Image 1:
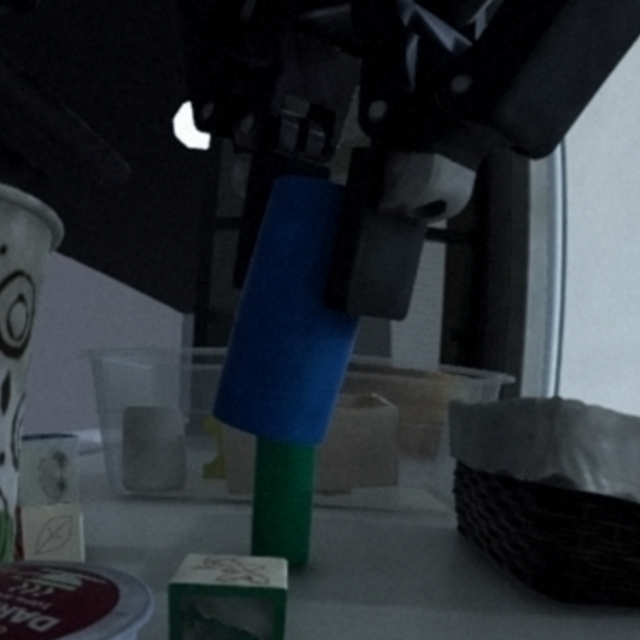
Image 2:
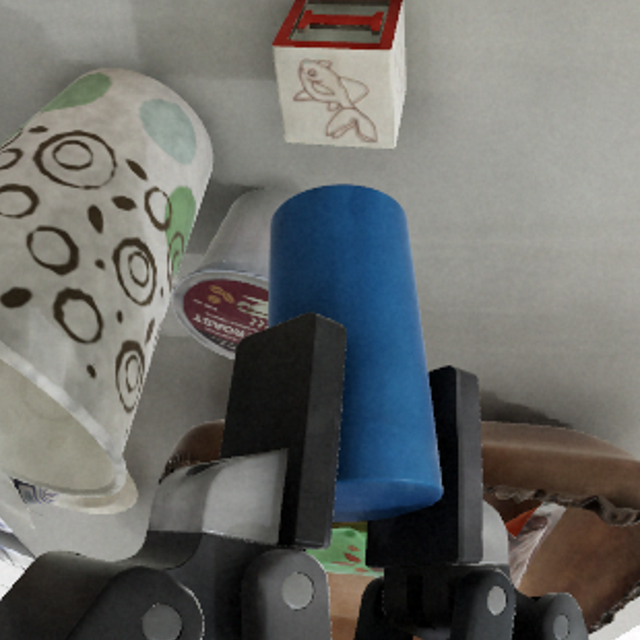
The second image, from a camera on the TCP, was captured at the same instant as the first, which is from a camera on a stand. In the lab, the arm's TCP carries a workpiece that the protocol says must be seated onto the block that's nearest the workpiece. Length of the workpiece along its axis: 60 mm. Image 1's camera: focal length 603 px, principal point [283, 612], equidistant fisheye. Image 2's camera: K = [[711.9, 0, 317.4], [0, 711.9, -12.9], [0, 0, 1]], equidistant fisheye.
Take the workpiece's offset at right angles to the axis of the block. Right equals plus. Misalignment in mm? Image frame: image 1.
7.4 mm
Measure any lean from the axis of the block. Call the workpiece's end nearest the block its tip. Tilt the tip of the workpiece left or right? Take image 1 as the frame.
Right
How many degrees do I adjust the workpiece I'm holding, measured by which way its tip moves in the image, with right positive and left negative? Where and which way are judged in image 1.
12°
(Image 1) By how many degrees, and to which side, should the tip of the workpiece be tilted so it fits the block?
12° to the right
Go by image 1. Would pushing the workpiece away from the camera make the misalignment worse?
No
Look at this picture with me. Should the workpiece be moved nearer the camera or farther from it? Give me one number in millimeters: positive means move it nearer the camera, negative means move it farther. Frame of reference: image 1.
-6.2 mm
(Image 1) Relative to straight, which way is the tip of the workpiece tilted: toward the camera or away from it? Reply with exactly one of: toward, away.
away
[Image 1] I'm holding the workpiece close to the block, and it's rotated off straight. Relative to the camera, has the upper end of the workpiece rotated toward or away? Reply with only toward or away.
toward
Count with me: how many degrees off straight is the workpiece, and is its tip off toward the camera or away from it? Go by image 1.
10 degrees, away from the camera.
